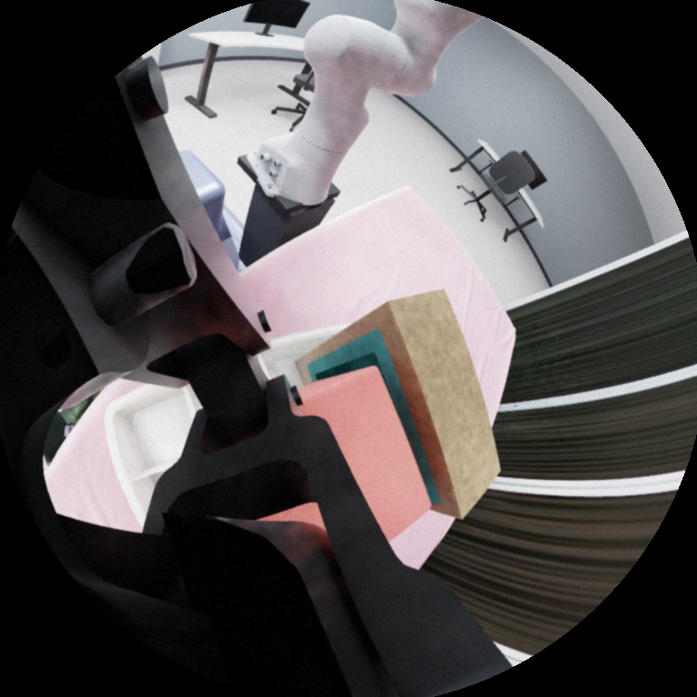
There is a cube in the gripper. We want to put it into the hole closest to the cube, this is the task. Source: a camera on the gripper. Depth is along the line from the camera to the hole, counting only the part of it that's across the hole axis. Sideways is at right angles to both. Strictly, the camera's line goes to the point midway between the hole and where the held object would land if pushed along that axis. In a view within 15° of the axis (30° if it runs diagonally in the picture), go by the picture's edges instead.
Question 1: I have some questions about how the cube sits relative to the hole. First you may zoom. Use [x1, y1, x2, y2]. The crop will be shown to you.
[250, 330, 510, 590]
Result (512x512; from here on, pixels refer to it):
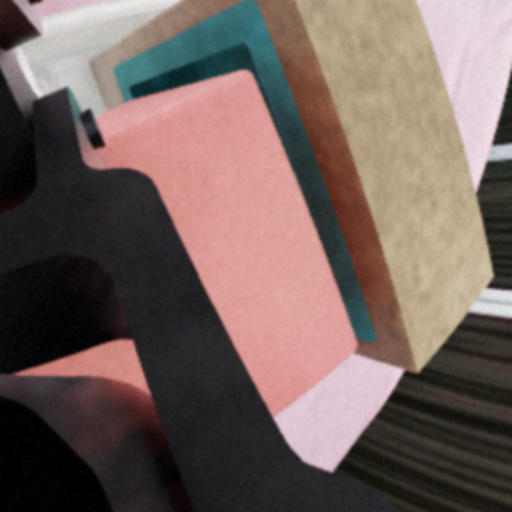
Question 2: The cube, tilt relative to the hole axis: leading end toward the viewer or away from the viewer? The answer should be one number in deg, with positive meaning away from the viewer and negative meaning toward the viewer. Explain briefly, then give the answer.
If it were straight, the cube would be seen about 63° from end-on
It's seen about 67° from end-on
Its back end leans 67 - 63 = 4° away from the viewer, so its leading end points toward the viewer
Answer: -4
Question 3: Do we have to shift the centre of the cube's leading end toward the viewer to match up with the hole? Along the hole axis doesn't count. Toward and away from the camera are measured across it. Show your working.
Leading end at [231, 207], hole at [219, 185]
Gap along the axis ≈ 5.5 mm
Pushed straight in, it lands at [247, 197]
Its miss has a component of 18.5 px toward the viewer
Scale that way ≈ 1.69 px/mm
Offset = 18.5 / 1.69 = 10.9 mm
Answer: no
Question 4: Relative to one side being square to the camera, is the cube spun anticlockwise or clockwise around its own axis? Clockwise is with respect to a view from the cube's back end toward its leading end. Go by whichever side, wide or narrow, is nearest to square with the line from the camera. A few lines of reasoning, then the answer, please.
Across its leading end, its midline runs from [180, 86] to [276, 309]
Square to the camera, that would run from [166, 98] to [300, 315]
So it's rolled about 20° clockwise
Answer: clockwise
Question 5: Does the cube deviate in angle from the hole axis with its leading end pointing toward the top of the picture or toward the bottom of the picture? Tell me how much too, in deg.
up, 1 degree
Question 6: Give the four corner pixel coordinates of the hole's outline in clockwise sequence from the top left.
[128, 86], [246, 41], [345, 313], [202, 267]
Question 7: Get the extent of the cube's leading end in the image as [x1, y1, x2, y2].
[136, 65, 363, 346]
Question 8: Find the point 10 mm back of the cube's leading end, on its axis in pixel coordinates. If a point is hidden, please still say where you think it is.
[200, 225]
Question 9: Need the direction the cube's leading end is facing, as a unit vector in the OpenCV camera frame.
[0.82, -0.33, 0.47]
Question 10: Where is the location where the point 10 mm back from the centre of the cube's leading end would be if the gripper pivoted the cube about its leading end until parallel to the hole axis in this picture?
[201, 225]
